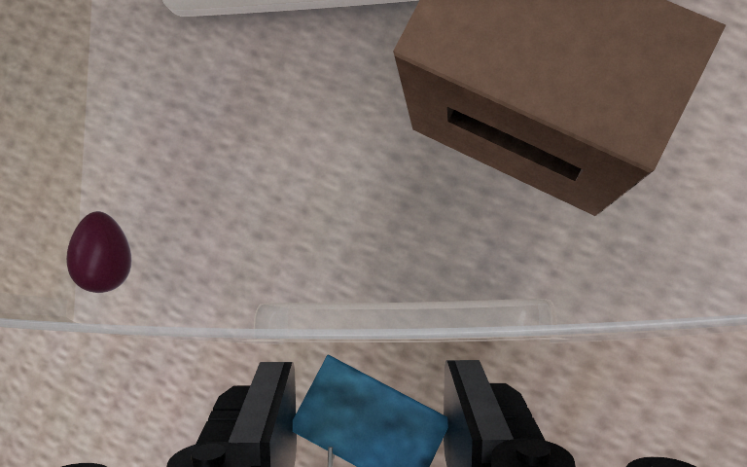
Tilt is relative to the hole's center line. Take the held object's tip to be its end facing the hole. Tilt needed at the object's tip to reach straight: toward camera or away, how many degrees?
Toward, 10°
